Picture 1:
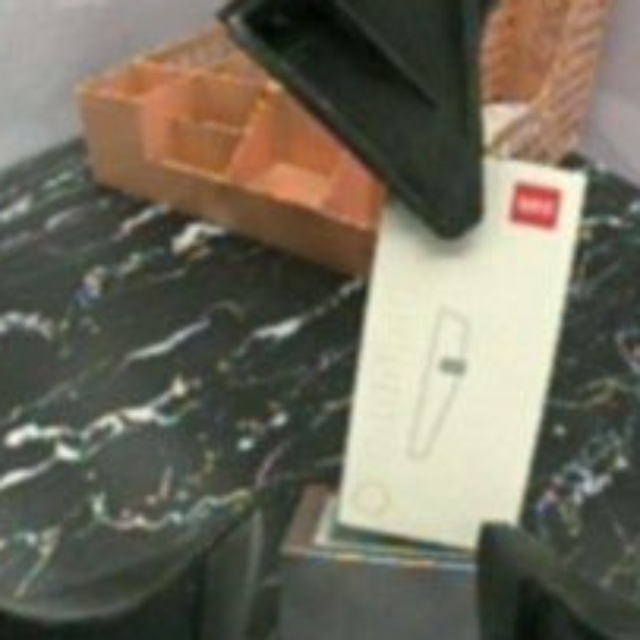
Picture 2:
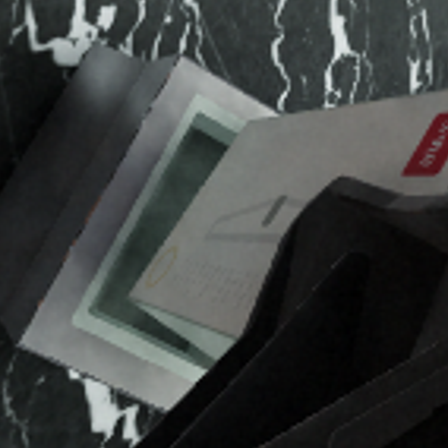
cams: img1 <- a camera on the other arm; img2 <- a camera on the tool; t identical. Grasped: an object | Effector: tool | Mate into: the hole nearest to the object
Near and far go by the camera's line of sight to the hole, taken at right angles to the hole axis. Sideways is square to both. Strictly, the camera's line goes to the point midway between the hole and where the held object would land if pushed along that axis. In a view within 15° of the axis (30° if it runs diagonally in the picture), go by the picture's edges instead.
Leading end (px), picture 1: (427, 519)
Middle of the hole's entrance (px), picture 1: (415, 526)
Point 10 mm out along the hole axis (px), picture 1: (418, 498)
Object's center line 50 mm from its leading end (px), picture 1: (454, 367)
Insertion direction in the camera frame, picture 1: [-0.10, 0.97, 0.24]
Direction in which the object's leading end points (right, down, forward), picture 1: [-0.16, 0.95, 0.25]
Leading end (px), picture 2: (241, 243)
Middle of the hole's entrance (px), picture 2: (206, 241)
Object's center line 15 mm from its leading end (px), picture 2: (265, 247)
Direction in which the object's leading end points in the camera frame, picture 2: [-0.47, 0.12, 0.88]
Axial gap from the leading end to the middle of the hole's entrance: 6 mm
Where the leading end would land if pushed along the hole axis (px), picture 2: (234, 241)
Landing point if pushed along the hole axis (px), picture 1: (425, 535)
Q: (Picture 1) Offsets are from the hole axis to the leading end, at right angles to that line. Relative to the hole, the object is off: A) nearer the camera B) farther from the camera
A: A
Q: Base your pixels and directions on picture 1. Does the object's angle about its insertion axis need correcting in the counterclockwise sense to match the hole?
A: Yes.
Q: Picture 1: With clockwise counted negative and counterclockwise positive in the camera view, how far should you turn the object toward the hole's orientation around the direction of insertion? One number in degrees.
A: +8°
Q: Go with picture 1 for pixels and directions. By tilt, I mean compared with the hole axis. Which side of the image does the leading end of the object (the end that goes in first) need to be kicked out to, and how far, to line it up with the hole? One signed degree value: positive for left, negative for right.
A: -3°
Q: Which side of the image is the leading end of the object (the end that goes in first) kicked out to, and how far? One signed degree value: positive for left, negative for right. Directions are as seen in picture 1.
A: 3°
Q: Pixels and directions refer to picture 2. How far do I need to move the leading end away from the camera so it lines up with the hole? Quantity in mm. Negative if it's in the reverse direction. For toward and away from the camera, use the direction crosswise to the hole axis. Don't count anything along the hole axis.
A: -7
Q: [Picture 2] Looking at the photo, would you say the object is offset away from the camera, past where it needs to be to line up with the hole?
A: Yes
